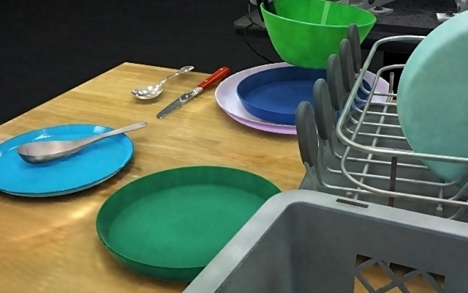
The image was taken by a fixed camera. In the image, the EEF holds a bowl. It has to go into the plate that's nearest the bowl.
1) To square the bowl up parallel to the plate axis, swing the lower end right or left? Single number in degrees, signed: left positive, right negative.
-7
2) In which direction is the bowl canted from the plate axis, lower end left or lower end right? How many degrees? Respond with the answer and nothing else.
7 degrees left
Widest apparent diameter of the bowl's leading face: 62 px
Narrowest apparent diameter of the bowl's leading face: 17 px
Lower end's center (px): (310,59)
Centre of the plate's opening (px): (303,88)
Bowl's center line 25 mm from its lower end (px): (313,42)
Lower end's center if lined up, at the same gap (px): (303,67)
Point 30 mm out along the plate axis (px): (303,67)
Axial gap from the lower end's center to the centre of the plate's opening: 0.0297 m
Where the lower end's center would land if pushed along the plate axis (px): (310,79)
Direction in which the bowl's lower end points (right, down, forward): [-0.09, 0.91, 0.41]
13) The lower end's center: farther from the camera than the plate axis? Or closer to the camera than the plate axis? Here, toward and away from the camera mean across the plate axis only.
Farther
